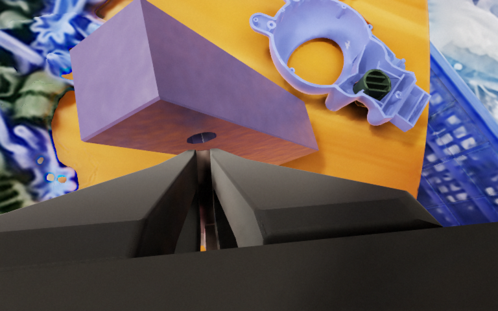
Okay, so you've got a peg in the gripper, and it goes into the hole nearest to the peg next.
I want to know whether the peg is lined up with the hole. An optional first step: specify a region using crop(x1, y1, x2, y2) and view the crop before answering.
crop(110, 90, 270, 250)
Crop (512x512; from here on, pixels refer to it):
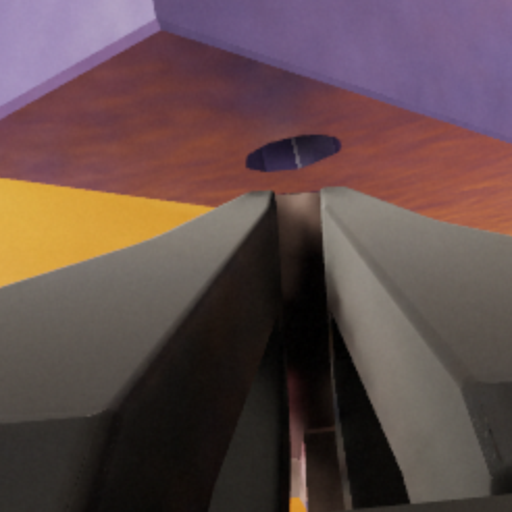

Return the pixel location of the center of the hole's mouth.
(293, 154)

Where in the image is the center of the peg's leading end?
(298, 192)

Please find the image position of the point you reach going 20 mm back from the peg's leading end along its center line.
(310, 387)

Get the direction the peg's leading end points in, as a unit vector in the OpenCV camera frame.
[-0.06, -1.00, -0.04]

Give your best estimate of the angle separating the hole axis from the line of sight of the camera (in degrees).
71.4

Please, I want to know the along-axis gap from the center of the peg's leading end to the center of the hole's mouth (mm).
4.2

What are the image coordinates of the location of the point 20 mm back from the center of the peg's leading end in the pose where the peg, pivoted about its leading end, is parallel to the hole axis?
(341, 385)

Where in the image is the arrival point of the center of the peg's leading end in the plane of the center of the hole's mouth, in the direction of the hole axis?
(289, 154)

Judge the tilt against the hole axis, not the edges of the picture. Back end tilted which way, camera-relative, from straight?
Away from the camera.

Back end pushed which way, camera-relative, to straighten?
Toward the camera.

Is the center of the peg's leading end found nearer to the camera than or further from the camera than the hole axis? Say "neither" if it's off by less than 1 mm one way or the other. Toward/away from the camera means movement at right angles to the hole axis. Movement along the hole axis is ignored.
neither

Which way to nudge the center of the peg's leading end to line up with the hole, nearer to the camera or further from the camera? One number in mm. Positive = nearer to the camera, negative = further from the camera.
-0.1

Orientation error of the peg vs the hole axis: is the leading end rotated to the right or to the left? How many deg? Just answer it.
8.8 degrees right
